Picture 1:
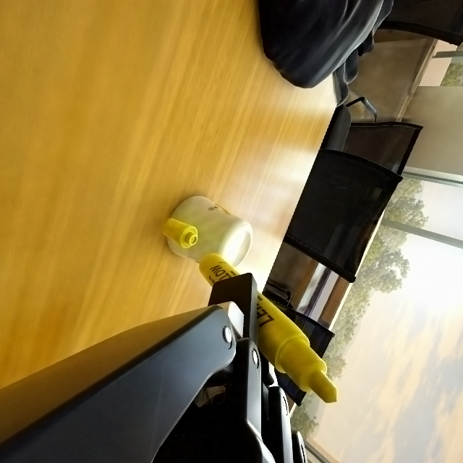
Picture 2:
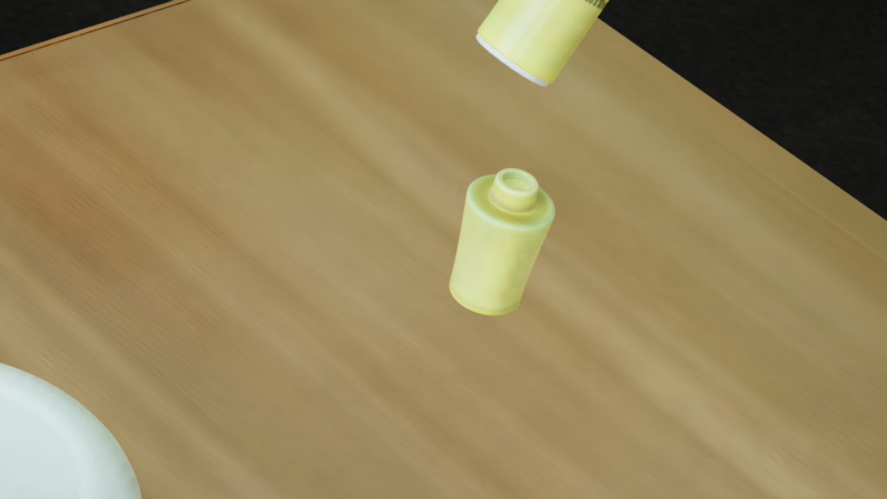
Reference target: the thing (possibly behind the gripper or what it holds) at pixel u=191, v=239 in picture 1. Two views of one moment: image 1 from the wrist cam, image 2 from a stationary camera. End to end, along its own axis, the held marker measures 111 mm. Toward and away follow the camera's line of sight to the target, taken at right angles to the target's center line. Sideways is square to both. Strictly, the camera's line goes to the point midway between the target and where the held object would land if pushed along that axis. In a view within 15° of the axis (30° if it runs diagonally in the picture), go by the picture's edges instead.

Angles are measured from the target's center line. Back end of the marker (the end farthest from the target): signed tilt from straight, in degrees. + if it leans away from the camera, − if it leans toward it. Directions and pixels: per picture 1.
-29.8°
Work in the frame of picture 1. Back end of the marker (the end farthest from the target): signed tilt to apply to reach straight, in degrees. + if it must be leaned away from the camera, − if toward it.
29.8°
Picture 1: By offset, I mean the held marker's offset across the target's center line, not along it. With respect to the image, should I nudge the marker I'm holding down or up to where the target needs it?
up
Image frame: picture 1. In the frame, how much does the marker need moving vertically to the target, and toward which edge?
9 mm, toward the top edge
